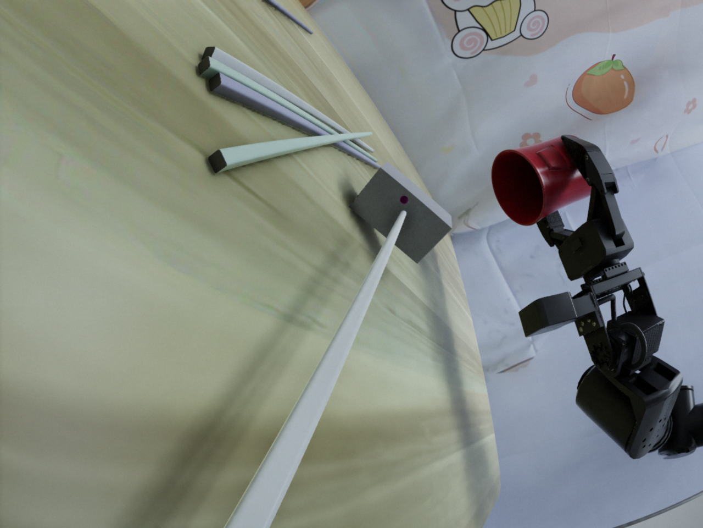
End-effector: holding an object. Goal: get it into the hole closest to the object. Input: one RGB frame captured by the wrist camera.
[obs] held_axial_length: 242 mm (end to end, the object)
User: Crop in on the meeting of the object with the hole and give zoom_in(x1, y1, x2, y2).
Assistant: zoom_in(350, 160, 450, 260)
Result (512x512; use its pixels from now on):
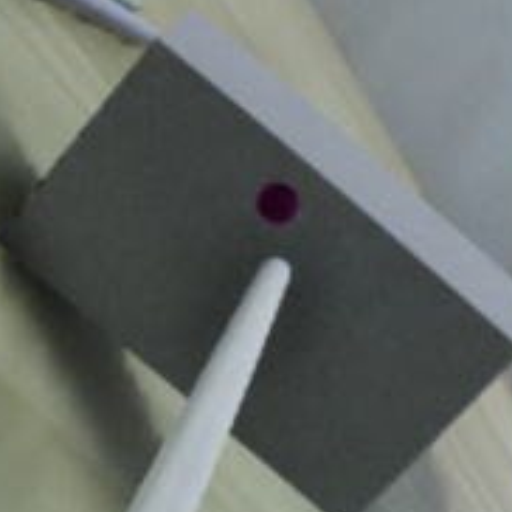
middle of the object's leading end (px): [275, 270]
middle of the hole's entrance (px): [277, 203]
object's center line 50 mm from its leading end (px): [216, 398]
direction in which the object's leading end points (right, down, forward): [0.27, -0.41, 0.87]
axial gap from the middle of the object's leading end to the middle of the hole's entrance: 6.1 mm
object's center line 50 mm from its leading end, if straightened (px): [224, 401]
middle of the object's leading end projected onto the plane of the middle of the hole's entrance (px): [280, 258]
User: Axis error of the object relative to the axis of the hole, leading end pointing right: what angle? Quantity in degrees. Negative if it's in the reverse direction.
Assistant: 1
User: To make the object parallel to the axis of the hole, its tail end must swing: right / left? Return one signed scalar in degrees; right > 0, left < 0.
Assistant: 1
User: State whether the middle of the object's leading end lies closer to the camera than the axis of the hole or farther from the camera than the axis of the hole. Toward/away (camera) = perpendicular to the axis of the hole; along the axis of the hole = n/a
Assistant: farther
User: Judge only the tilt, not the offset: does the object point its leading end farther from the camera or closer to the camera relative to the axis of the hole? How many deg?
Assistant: 0°
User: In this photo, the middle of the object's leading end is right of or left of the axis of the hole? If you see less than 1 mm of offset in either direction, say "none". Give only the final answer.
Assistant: right
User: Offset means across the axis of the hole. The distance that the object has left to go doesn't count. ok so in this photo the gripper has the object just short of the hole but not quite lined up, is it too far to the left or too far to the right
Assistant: too far to the right
